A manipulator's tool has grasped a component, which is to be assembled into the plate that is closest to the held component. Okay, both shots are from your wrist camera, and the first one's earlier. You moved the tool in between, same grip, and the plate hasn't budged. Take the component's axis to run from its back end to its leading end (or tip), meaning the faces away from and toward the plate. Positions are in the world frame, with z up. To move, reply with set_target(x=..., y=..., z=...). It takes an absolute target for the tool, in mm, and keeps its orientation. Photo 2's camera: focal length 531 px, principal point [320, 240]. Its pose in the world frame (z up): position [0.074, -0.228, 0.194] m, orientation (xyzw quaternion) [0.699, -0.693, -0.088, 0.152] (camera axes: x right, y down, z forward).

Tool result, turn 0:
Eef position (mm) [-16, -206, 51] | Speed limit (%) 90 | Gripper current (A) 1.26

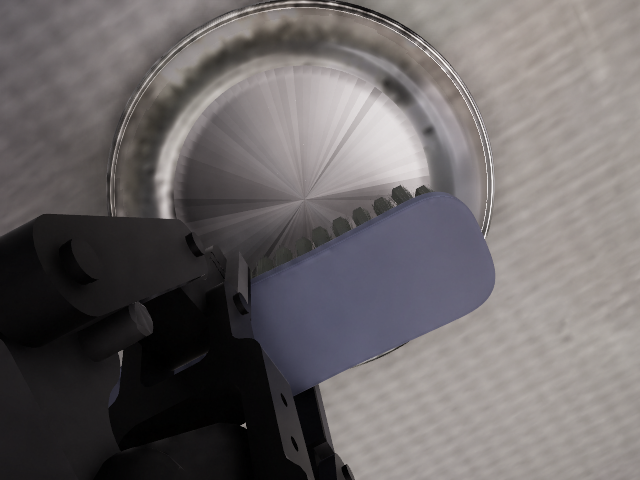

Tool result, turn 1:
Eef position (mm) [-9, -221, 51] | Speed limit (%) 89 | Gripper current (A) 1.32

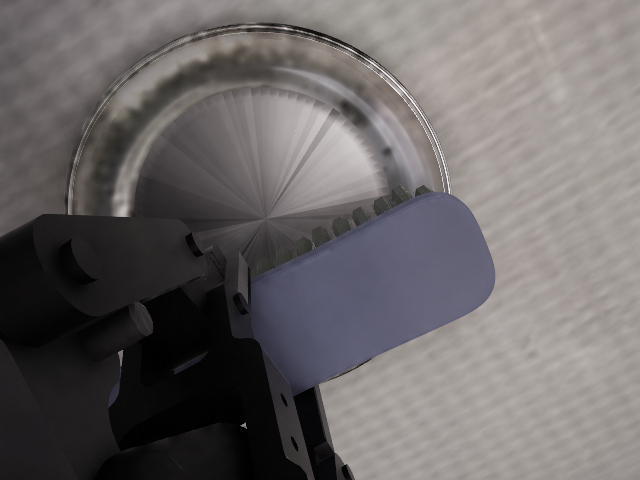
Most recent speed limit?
89%
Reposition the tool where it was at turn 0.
set_target(x=-16, y=-206, z=51)
